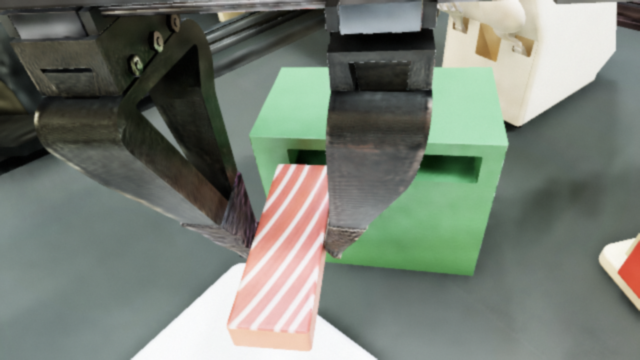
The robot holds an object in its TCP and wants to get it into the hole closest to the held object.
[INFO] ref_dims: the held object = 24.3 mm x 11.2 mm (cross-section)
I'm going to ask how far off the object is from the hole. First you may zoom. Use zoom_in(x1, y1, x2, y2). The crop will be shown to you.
zoom_in(140, 20, 480, 360)
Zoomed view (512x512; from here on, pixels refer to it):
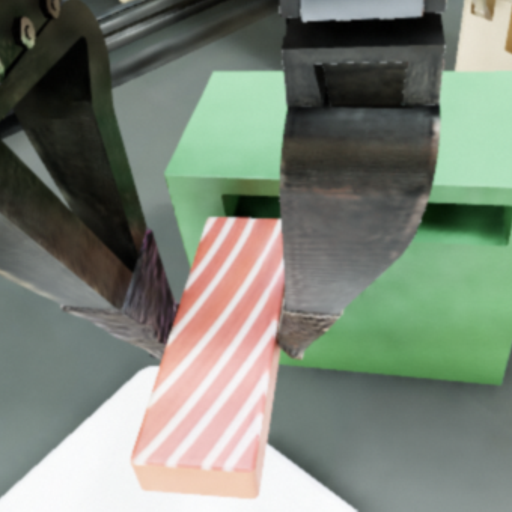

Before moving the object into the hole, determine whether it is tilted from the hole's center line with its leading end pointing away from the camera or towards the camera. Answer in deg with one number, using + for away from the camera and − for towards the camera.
+4

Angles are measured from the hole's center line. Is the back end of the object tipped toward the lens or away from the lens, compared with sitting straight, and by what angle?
Toward the lens, 4°

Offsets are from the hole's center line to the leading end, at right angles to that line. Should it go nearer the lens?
Yes

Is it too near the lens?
No

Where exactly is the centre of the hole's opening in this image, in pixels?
(272, 215)

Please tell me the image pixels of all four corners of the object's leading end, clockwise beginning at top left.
(207, 215), (294, 218), (295, 248), (212, 245)

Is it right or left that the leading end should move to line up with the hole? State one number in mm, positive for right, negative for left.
+4

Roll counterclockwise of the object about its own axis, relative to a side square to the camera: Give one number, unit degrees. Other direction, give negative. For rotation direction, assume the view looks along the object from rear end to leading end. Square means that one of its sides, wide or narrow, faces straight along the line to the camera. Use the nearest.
+14

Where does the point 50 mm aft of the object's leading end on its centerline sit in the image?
(219, 377)

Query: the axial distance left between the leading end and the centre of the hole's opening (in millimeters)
4 mm

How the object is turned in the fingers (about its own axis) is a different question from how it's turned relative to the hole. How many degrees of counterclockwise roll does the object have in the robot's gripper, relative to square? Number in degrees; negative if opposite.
-1

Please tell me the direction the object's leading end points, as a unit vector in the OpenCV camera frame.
[0.12, -0.66, 0.75]

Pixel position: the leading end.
(252, 231)

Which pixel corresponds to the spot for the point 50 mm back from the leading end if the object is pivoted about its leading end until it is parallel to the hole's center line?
(207, 383)

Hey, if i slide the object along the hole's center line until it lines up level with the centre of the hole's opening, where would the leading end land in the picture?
(254, 222)

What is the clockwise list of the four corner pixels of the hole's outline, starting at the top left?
(220, 194), (319, 197), (322, 236), (228, 231)

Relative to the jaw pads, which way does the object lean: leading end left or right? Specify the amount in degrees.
0°

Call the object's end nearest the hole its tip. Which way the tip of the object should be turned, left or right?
It should be turned to the right.

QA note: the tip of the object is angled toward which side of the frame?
Left

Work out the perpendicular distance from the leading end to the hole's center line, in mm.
6 mm
